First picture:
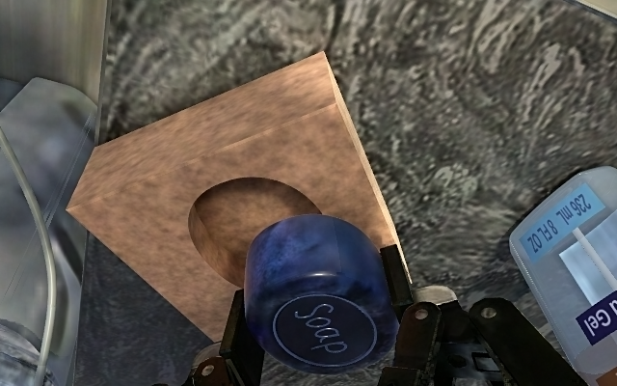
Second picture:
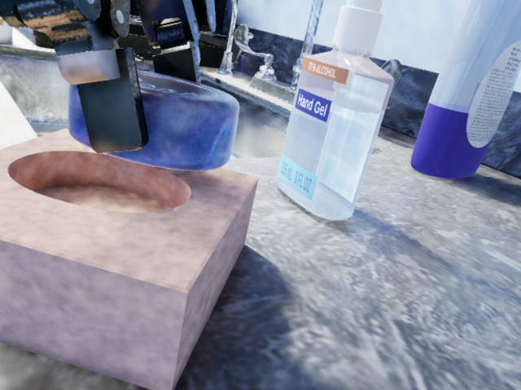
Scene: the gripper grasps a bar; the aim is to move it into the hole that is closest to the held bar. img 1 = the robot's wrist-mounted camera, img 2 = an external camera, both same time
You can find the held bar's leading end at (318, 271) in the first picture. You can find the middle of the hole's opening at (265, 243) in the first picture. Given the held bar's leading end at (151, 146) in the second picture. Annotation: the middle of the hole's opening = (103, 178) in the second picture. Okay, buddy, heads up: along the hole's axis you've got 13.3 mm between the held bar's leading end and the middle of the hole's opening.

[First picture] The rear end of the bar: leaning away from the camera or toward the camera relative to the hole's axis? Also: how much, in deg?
0°

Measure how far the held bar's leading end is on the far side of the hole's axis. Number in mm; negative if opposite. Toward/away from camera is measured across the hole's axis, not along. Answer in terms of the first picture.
5

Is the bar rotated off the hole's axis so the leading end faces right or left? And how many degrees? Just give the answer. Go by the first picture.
0°
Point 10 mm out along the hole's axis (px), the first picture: (266, 261)
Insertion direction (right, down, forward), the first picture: [-0.08, -0.67, 0.74]
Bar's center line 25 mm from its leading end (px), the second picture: (157, 91)
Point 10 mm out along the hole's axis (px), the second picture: (105, 156)
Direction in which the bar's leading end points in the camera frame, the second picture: [-0.20, 0.91, 0.37]
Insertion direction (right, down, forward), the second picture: [-0.20, 0.91, 0.37]
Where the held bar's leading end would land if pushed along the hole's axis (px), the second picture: (148, 172)
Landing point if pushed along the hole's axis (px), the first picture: (315, 247)

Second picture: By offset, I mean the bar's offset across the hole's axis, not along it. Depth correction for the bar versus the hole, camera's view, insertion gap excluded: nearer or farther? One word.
nearer
